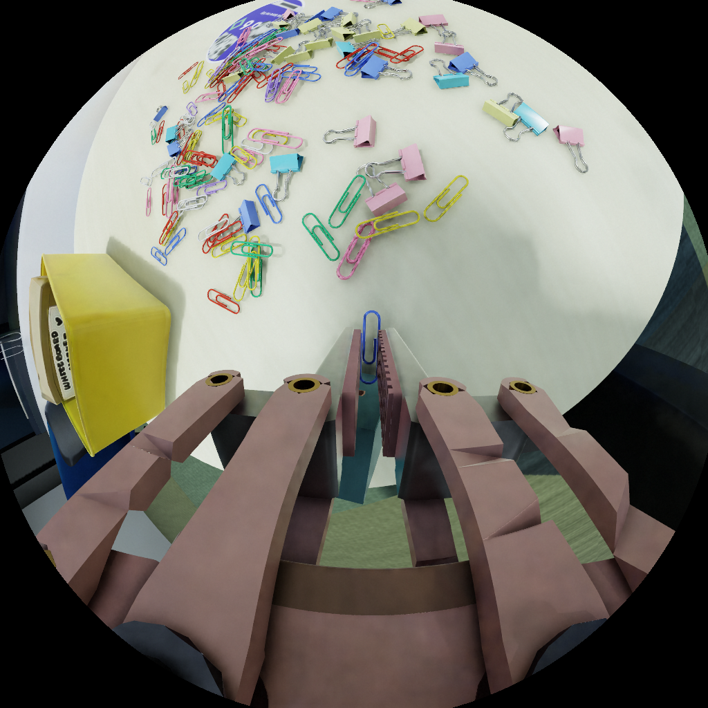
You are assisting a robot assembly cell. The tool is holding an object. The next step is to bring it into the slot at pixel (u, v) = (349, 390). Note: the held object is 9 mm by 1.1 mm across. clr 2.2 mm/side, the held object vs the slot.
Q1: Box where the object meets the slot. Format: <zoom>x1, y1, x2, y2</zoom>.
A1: <zoom>320, 300, 430, 410</zoom>
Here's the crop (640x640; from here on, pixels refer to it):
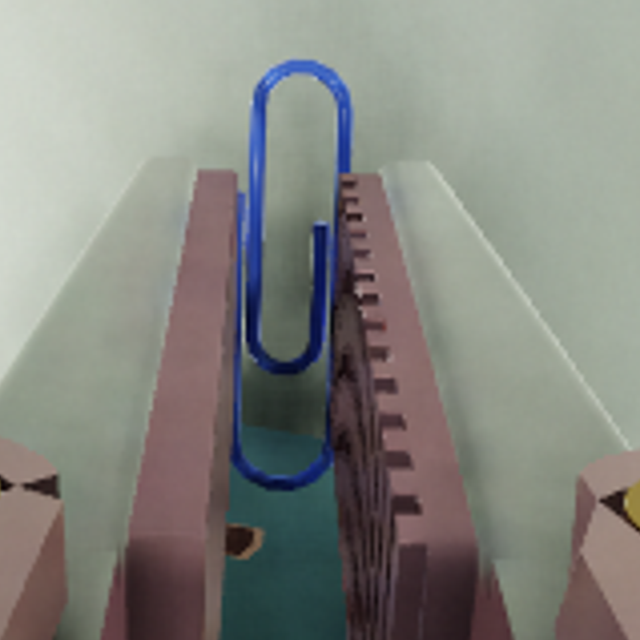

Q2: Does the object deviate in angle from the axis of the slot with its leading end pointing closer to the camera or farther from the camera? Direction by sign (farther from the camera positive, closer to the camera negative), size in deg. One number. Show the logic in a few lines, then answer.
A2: Leading end at (279, 490)
30 mm back along its center line: (291, 107)
If it were straight, that would be at (323, 109)
The difference has a component of 0.5 px closer to the camera
At about 1.82 px/mm, that's 0.5 / 1.82 = 0.3 mm
Its tail end leans asin(0.3 / 30) = 1° that way, so its leading end points farther from the camera
=> 1

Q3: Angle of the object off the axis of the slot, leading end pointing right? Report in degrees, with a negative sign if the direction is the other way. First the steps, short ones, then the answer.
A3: Leading end at (279, 490)
30 mm back along its center line: (291, 107)
If it were straight, that would be at (323, 109)
The difference has a component of 32.3 px left
At about 13.73 px/mm, that's 32.3 / 13.73 = 2.4 mm
Its tail end leans asin(2.4 / 30) = 5° that way, so its leading end points right
=> 5

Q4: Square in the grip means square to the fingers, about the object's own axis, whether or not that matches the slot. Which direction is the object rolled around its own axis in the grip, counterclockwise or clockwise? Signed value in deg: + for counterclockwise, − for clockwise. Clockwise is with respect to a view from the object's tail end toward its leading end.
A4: -3

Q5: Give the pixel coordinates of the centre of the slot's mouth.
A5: (170, 527)

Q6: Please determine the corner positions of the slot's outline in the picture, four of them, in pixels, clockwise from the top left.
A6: (101, 499), (260, 530), (244, 557), (79, 524)

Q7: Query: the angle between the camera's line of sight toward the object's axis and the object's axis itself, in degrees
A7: 67 deg

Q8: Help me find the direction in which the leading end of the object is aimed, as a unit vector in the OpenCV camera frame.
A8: [-0.01, 0.96, 0.28]
